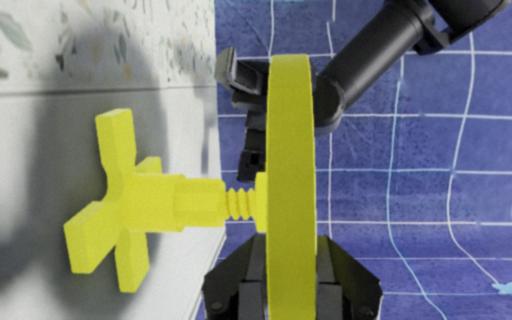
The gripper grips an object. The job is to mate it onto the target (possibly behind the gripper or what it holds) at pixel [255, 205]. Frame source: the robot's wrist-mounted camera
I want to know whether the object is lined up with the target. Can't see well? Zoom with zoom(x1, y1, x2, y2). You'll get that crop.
zoom(220, 150, 320, 250)
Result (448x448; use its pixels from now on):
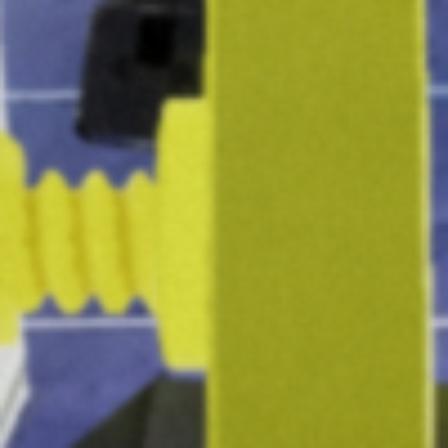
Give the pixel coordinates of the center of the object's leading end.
(168, 232)
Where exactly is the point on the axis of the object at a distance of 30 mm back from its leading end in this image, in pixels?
(364, 232)
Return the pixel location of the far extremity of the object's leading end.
(179, 233)
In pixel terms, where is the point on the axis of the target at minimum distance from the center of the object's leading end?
(168, 250)
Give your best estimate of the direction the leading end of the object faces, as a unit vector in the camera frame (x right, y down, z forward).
[-1.00, 0.01, 0.10]
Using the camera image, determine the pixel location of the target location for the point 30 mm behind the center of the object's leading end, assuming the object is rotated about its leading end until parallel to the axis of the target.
(364, 235)
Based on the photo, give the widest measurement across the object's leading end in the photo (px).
270 px
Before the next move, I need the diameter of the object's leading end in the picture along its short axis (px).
26 px
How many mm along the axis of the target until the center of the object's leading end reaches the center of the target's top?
1.7 mm
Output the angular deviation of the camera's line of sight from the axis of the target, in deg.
86°
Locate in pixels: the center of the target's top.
(157, 250)
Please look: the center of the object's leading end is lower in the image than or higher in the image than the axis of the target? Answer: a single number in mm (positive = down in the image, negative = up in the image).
-2.8
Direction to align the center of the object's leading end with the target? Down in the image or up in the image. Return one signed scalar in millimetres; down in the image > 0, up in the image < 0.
2.8
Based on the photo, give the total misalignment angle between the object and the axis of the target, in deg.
2°
